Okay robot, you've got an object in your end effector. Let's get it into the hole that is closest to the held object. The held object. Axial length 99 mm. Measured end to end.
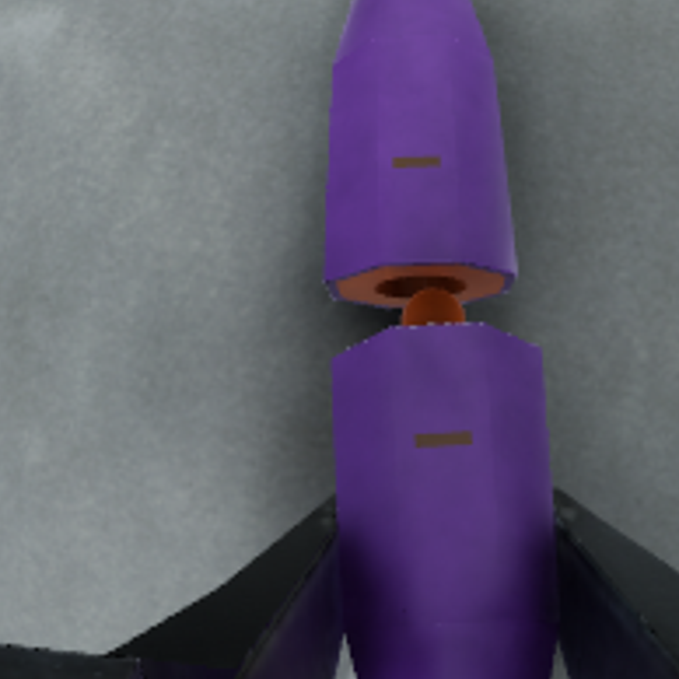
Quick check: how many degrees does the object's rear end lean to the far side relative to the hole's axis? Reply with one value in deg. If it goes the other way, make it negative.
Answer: -17

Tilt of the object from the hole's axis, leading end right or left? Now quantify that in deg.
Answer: left, 1°

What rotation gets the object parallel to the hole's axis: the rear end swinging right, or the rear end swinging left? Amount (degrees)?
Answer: left, 1°

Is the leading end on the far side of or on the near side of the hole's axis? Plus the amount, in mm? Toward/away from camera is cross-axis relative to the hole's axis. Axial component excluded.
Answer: Can't tell exactly from this view: somewhere between 12 mm to the near side and 1 mm to the far side. I'd look again from closer, or from another side.

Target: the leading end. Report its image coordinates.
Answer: (431, 292)

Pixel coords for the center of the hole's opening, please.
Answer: (421, 287)

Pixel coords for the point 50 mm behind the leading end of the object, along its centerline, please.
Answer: (448, 577)

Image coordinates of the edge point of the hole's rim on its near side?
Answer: (420, 276)

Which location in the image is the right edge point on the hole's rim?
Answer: (466, 285)

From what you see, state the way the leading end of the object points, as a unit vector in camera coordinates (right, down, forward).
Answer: [-0.04, -0.88, 0.47]

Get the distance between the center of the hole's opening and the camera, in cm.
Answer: 14.5 cm

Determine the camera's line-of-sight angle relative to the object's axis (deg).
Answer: 60°

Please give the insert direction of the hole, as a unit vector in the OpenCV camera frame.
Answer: [-0.03, -0.98, 0.19]

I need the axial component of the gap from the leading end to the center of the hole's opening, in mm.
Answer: 2 mm

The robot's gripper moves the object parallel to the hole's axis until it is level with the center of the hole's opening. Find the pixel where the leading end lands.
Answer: (431, 280)

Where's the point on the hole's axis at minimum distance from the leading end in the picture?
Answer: (421, 298)

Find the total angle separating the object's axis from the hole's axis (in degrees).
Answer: 17°
